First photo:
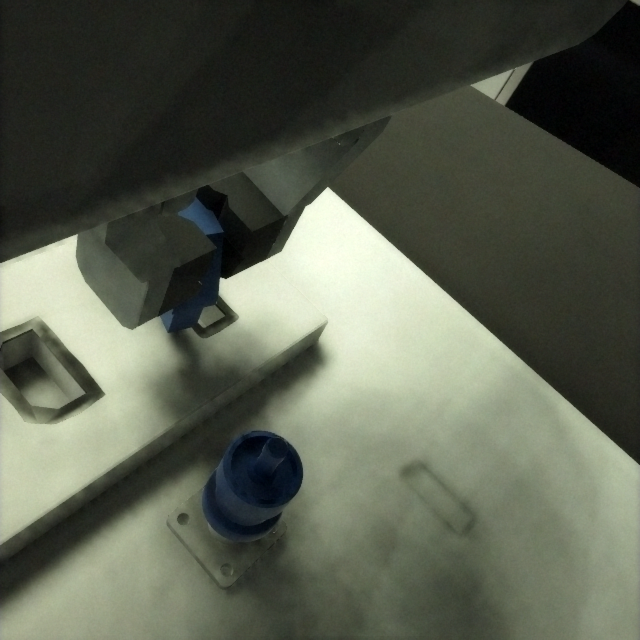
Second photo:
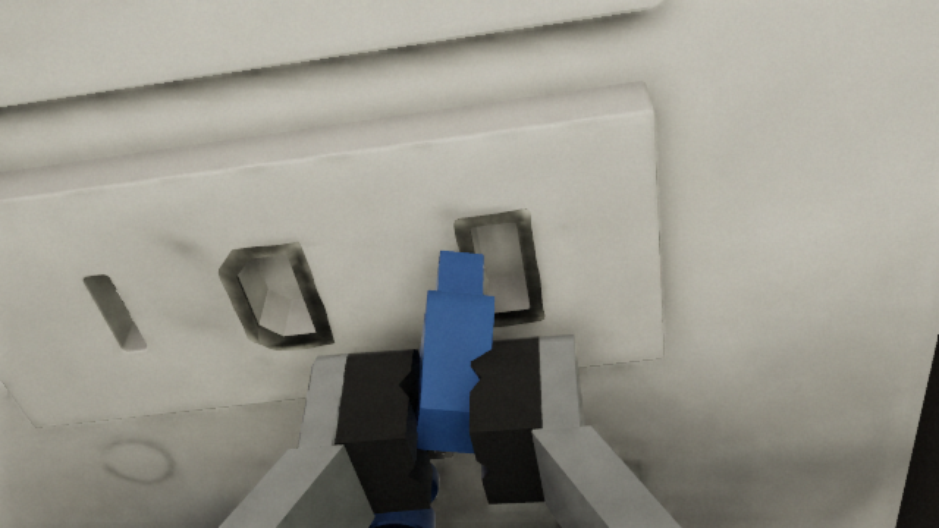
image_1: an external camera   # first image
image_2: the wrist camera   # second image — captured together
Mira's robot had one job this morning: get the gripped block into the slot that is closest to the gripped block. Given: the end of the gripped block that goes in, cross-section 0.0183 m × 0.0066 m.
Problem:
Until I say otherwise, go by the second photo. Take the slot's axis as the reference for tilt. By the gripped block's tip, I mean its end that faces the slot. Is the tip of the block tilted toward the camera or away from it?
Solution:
toward
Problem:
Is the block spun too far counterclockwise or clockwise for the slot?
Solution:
Clockwise
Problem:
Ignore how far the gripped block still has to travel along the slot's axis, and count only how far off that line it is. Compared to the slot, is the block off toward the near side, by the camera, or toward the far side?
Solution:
Toward the far side, 1.1 mm.
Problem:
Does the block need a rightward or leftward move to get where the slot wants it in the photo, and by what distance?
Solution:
Rightward, 7.3 mm
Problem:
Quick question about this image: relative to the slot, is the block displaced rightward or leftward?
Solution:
It's displaced leftward.
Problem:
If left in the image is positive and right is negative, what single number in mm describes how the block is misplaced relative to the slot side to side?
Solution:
+7.3 mm
